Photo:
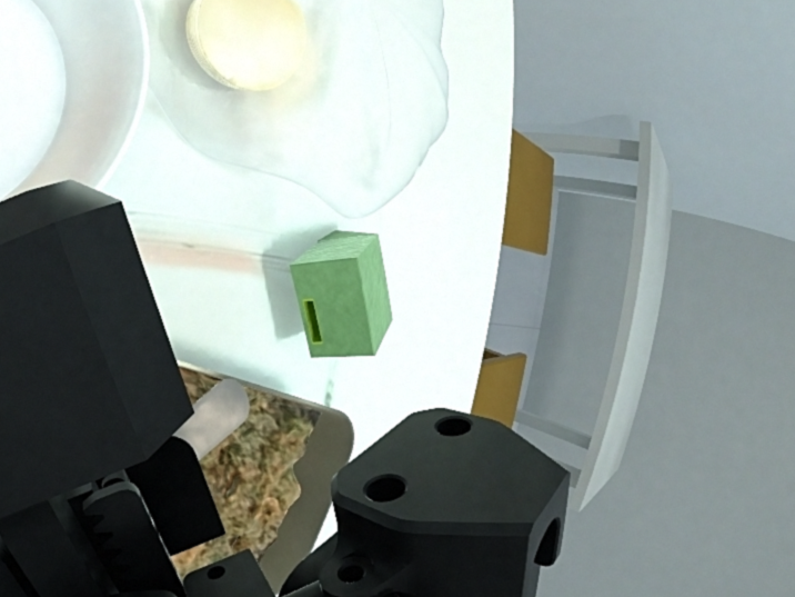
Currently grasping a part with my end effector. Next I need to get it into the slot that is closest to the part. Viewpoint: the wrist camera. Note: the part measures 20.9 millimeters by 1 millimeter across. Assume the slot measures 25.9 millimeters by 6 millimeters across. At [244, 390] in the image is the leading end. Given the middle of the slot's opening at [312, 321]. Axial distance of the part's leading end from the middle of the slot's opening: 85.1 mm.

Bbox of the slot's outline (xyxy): [303, 300, 321, 342]
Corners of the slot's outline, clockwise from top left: [303, 301], [313, 300], [321, 341], [312, 342]
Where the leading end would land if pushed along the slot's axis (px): [306, 318]

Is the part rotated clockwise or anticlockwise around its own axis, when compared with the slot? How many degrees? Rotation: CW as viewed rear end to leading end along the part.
Anticlockwise, 19 degrees

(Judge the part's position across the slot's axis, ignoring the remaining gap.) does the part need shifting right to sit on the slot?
yes

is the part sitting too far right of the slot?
no

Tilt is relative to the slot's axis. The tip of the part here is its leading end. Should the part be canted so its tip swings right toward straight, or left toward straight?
Left

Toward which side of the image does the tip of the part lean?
Right

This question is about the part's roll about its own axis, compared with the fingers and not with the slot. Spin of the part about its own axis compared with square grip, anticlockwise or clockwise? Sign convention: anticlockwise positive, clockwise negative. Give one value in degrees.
+16

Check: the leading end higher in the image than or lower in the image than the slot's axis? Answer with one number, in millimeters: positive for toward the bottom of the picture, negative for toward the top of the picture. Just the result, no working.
-0.9
